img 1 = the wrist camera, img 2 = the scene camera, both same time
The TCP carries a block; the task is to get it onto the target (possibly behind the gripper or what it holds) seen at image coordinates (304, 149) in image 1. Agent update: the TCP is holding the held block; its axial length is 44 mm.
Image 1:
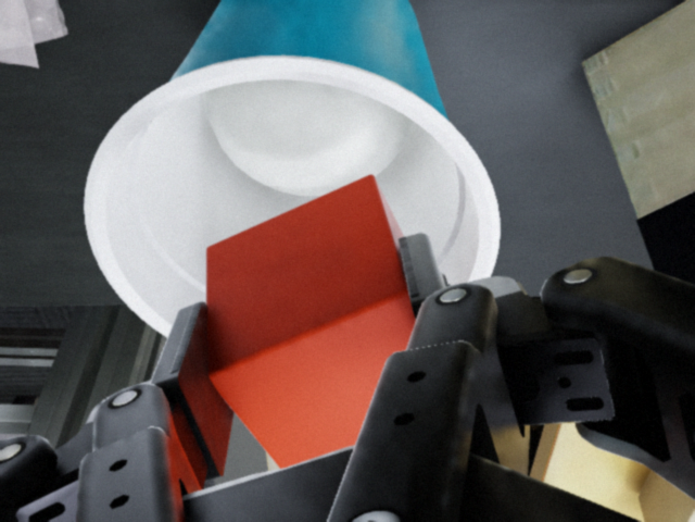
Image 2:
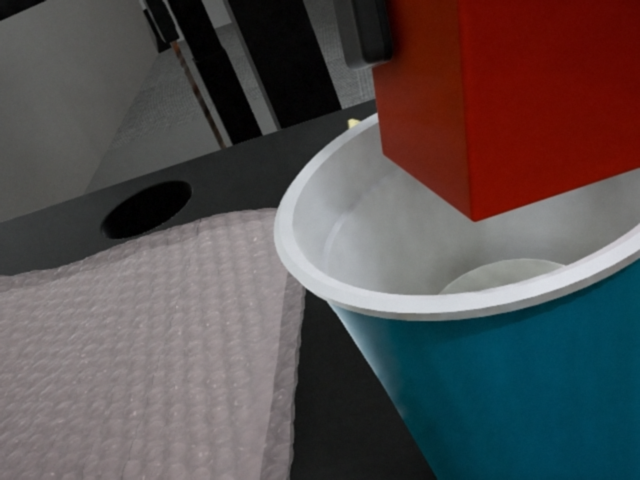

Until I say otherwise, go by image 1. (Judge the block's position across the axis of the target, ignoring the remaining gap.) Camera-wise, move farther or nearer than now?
Nearer

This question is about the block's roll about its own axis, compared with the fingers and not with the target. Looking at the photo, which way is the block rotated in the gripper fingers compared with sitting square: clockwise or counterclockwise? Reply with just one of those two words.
counterclockwise

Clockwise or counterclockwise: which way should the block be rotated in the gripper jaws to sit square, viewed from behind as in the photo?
Clockwise

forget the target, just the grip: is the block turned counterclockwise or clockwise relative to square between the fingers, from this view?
counterclockwise

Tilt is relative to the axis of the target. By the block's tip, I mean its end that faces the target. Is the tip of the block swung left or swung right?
It's swung left.

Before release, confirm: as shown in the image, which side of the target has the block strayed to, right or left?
Right

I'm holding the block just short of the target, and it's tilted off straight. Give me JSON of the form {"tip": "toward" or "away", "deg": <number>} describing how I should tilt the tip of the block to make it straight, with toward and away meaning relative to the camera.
{"tip": "toward", "deg": 6}

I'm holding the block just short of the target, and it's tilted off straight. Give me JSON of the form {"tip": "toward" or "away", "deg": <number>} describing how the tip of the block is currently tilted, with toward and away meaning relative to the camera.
{"tip": "away", "deg": 6}
